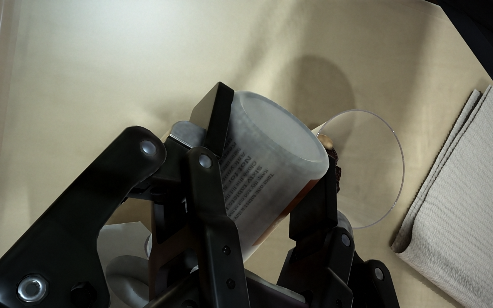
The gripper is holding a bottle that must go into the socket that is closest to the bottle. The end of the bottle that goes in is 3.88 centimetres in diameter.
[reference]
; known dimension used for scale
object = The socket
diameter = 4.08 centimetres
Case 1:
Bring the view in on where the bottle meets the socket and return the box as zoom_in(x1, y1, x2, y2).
zoom_in(70, 28, 350, 308)
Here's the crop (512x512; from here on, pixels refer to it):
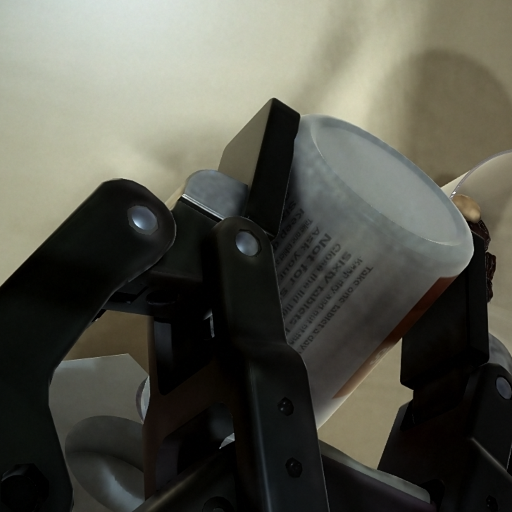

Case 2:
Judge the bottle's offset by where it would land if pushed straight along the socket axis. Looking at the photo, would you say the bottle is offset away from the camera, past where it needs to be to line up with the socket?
Yes

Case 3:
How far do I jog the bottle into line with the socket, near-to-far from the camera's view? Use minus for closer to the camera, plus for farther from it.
-2 mm

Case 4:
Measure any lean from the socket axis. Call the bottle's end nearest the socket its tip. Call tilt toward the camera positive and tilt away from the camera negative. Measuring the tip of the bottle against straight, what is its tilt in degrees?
-12°

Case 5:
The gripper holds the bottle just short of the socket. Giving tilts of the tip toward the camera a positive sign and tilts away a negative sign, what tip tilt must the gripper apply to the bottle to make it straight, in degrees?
+12°

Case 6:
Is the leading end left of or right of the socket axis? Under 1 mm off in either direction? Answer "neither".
right

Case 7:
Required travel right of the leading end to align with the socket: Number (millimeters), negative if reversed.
-8
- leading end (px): (199, 420)
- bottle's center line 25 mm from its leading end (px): (247, 360)
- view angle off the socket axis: 56°
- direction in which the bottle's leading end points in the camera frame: [-0.56, 0.72, 0.41]
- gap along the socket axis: 21 mm
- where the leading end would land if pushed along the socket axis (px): (162, 477)
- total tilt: 13°
